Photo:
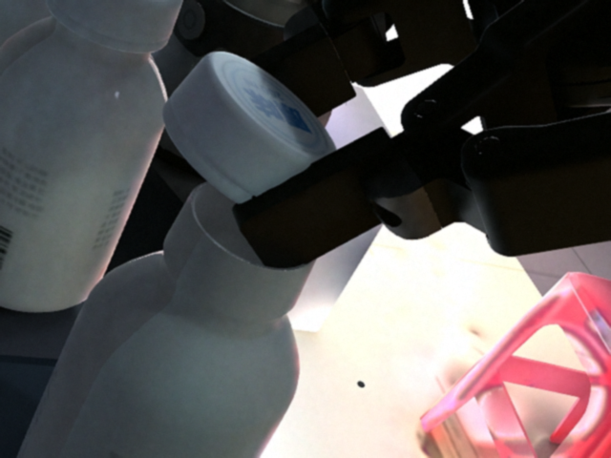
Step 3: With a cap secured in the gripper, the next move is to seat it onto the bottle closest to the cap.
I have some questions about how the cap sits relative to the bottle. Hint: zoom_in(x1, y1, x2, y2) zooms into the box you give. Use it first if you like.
zoom_in(70, 0, 430, 360)
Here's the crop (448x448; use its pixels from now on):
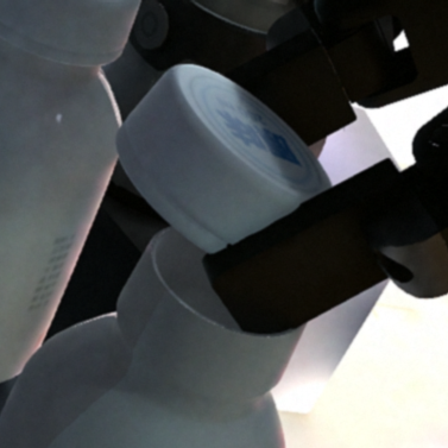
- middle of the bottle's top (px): [231, 278]
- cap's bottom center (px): [200, 197]
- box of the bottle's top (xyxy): [147, 223, 310, 338]
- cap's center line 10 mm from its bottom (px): [233, 159]
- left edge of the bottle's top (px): [150, 238]
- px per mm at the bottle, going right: 5.3
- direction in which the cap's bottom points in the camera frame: [-0.64, 0.68, 0.36]
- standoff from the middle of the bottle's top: 8.5 mm
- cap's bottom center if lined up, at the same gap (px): [249, 243]
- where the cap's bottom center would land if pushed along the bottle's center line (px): [183, 232]
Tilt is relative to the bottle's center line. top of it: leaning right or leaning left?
right
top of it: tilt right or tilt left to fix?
left
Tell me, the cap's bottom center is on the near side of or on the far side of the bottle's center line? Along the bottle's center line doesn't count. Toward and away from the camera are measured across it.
far side
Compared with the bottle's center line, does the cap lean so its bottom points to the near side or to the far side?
near side
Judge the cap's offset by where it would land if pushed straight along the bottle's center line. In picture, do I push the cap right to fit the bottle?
Yes
